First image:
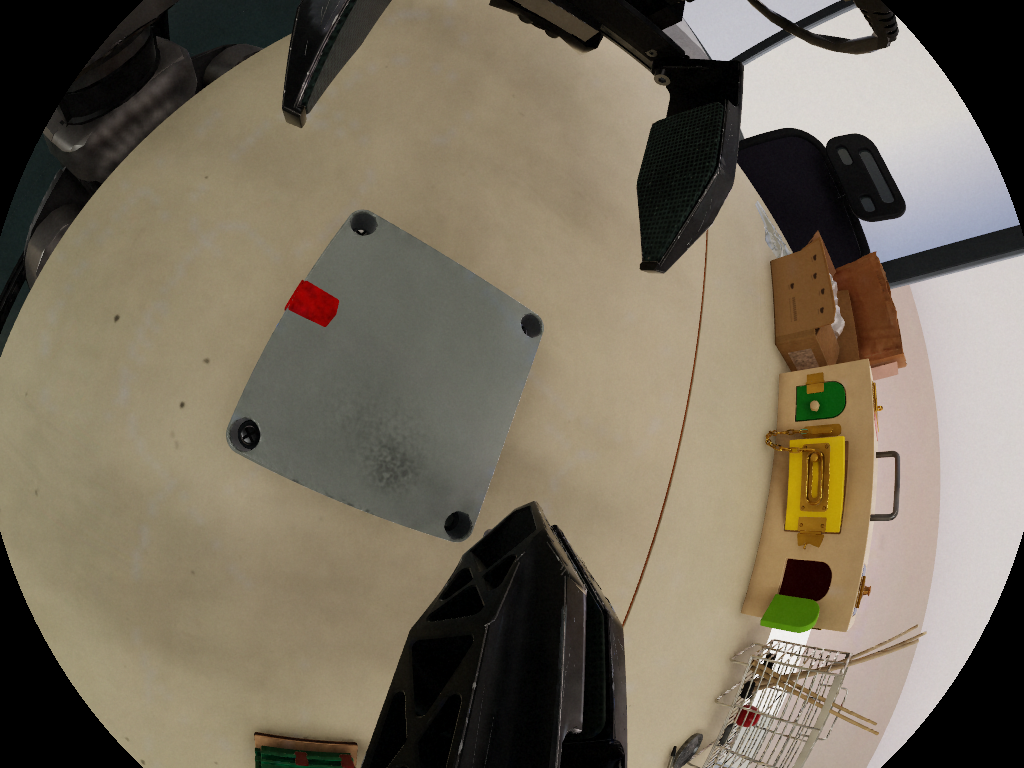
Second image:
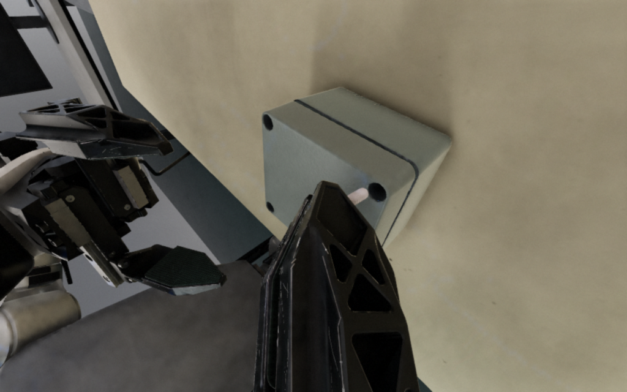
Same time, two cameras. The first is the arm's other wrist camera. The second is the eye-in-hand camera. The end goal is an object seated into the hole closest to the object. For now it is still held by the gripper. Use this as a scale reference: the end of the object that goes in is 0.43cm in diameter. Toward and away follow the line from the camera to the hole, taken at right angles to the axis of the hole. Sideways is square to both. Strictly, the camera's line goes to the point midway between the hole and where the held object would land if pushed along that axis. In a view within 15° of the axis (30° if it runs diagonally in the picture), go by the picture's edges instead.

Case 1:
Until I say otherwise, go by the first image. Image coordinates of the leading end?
(488, 535)
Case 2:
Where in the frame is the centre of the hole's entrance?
(458, 525)
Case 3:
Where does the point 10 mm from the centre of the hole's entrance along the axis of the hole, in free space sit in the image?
(472, 533)
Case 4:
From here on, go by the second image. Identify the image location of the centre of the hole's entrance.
(376, 192)
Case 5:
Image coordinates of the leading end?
(364, 192)
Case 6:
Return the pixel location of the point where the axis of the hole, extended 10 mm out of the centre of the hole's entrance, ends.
(361, 204)
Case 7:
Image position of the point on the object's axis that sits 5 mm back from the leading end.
(355, 197)
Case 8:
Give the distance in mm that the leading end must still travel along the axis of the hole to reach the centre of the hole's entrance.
9.2 mm
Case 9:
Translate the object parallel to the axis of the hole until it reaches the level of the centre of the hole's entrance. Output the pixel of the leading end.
(378, 181)
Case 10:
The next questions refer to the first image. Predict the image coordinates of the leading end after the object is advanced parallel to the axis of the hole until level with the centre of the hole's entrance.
(474, 528)
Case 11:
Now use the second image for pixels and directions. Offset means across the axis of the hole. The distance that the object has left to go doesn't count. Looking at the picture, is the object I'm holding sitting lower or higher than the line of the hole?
higher
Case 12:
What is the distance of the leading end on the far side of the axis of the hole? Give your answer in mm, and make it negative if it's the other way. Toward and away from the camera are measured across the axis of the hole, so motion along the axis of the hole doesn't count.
-4.5
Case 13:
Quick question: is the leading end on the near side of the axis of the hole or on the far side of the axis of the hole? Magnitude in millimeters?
Near side, 4.5 mm
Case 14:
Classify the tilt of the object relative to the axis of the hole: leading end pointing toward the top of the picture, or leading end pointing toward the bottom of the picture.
Down
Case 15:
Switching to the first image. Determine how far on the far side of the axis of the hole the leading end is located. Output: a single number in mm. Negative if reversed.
5.0
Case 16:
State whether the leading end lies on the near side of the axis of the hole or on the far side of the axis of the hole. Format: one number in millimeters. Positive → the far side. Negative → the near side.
5.0
